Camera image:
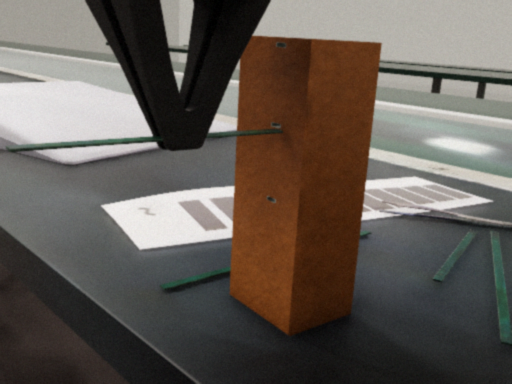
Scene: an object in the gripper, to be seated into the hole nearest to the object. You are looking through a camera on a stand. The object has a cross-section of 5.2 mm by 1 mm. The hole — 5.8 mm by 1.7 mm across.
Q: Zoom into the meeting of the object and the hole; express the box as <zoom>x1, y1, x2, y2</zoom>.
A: <zoom>220, 80, 320, 180</zoom>
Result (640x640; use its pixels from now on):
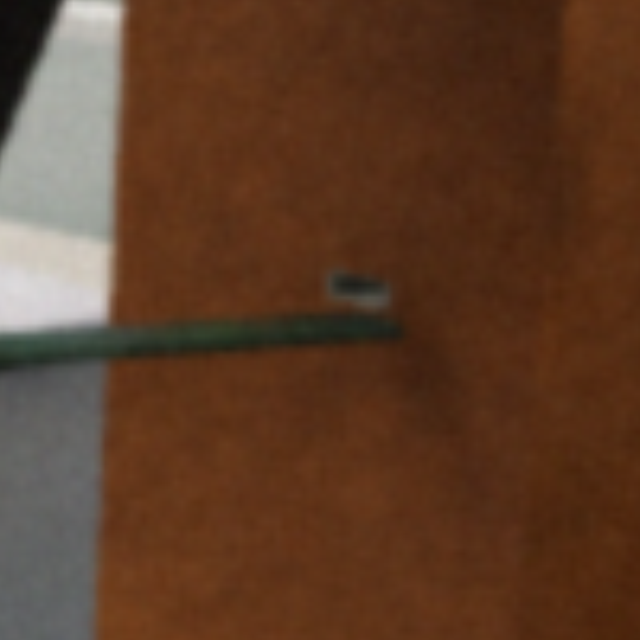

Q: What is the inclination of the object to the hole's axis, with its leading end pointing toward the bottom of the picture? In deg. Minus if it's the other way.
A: 0.3

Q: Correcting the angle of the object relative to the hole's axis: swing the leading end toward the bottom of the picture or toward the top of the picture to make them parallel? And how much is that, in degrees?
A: up, 0.3°

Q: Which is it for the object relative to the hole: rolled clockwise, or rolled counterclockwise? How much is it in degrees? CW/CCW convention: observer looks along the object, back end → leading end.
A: Can't tell exactly from this view: probably between 19.0° clockwise and 13.0° counterclockwise. A closer look or another angle would help.

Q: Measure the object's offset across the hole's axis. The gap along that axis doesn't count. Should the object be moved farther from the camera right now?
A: Yes

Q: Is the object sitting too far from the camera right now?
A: No

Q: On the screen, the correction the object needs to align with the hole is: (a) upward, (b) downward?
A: (a) upward

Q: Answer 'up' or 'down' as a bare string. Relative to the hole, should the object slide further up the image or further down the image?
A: up
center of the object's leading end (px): [380, 324]
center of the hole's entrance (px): [358, 289]
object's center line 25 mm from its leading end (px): [71, 345]
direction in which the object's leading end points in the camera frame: [0.80, -0.12, 0.59]
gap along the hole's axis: 1 mm
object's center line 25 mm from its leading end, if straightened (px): [72, 347]
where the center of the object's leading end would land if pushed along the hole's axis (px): [386, 324]
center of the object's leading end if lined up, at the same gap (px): [352, 290]
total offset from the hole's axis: 4 mm
